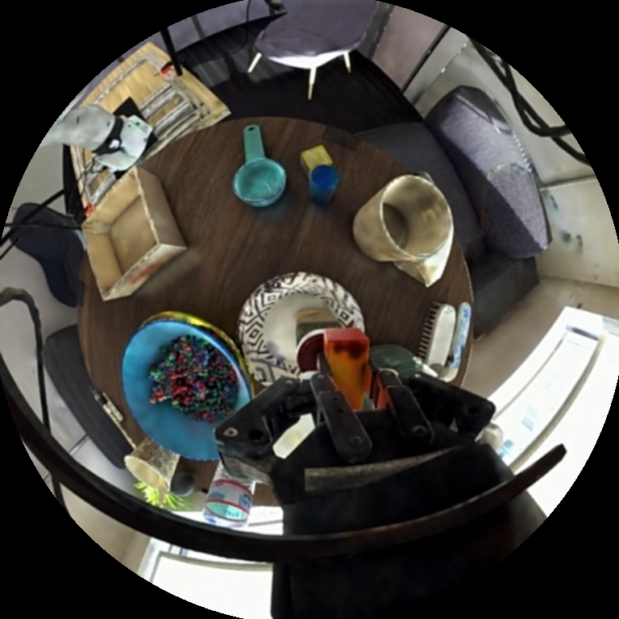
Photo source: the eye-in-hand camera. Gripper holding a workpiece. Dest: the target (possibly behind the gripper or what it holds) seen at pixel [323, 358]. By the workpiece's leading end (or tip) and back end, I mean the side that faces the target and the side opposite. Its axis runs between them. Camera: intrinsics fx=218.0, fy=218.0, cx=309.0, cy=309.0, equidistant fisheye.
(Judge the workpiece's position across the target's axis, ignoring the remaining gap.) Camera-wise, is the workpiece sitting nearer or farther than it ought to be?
farther
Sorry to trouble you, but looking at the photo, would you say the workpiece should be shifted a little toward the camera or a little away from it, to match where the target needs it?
toward
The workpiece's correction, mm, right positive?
-12 mm
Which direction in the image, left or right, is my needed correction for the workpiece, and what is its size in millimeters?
Left, 12 mm
